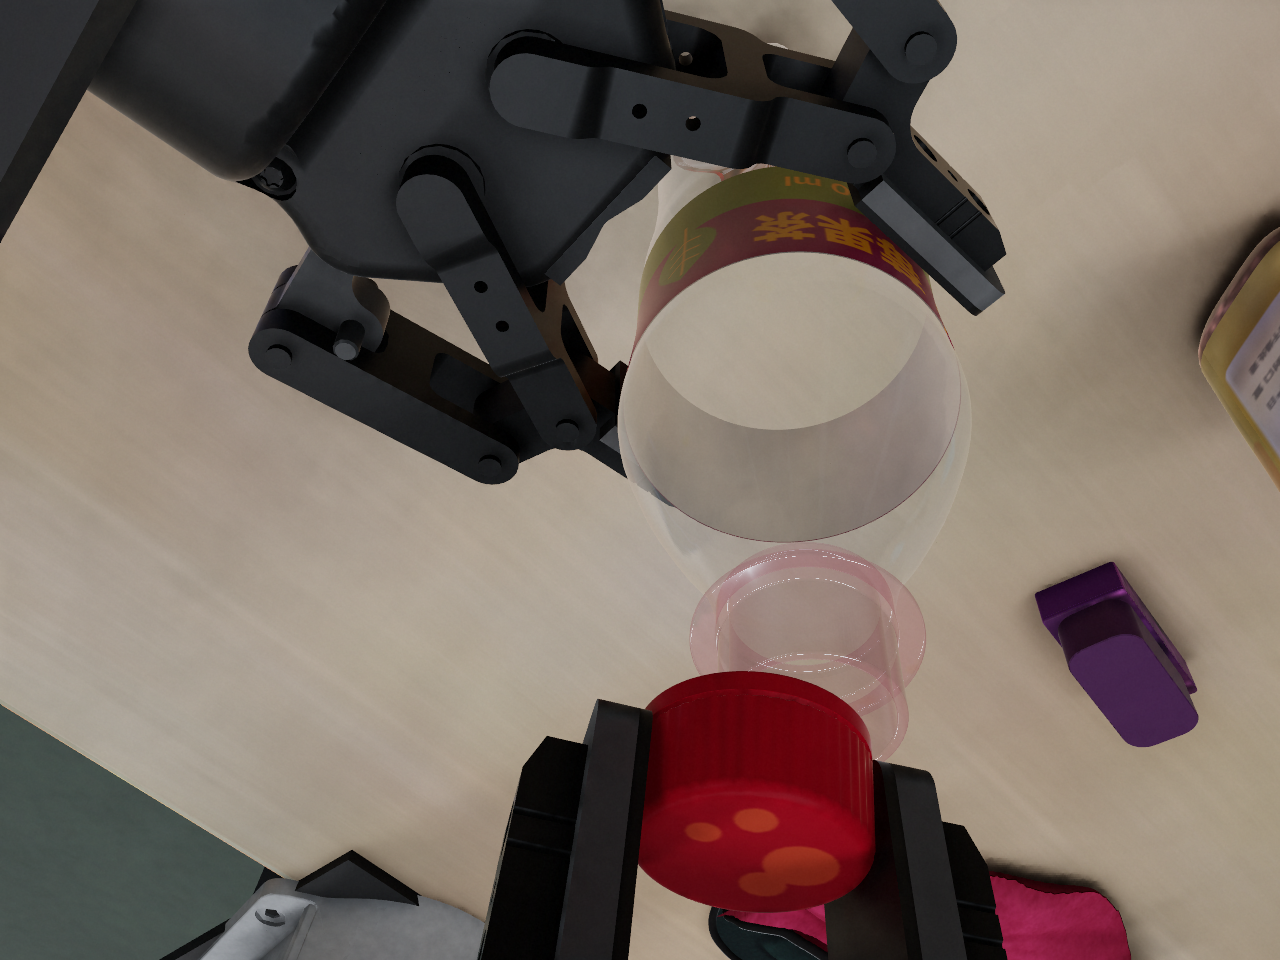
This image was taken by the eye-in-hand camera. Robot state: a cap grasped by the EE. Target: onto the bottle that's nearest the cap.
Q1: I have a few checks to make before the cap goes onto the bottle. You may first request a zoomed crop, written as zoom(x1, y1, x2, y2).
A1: zoom(520, 450, 980, 910)
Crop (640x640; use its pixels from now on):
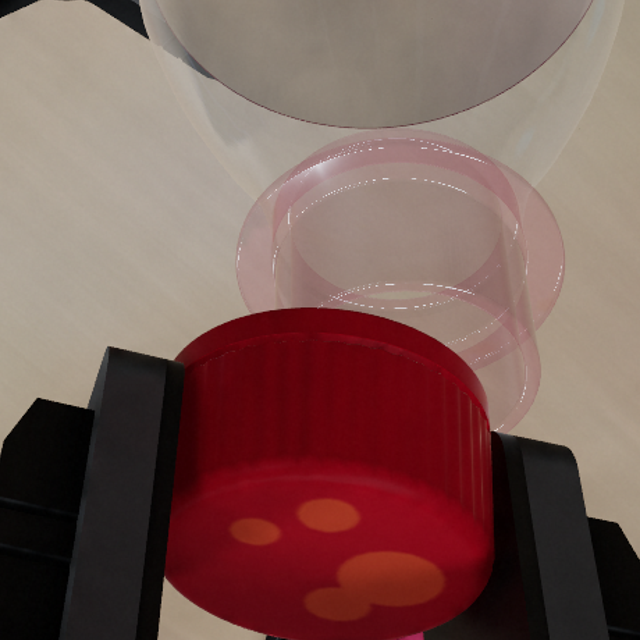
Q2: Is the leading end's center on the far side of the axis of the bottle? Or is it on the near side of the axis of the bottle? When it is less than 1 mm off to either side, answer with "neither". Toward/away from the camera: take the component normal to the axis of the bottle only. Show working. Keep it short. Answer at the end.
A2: Leading end at (323, 407), bottle at (406, 379)
Gap along the axis ≈ 5.3 mm
Pushed straight on, it lands at (324, 363)
Its miss has a component of 15.0 px to the near side
Scale that way ≈ 7.41 px/mm
Offset = 15.0 / 7.41 = 2.0 mm
Final answer: Near side
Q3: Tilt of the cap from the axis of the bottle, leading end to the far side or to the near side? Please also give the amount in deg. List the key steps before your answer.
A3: Leading end at (323, 407)
10 mm back along its center line: (319, 505)
If it were straight, that would be at (322, 497)
The difference has a component of 8.9 px to the far side
At about 7.53 px/mm, that's 8.9 / 7.53 = 1.2 mm
Its back end leans asin(1.2 / 10) = 7° that way, so its leading end points to the near side
Final answer: Near side, 7°
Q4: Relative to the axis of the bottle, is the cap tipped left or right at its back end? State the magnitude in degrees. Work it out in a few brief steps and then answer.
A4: Leading end at (323, 407)
10 mm back along its center line: (319, 505)
If it were straight, that would be at (322, 497)
The difference has a component of 3.7 px left
At about 11.75 px/mm, that's 3.7 / 11.75 = 0.3 mm
Its back end leans asin(0.3 / 10) = 2° that way, so its leading end points right
Final answer: Left, 2°
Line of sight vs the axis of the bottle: 48°
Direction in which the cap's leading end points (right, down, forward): [0.11, -0.67, 0.73]
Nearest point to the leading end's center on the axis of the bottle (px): (408, 423)
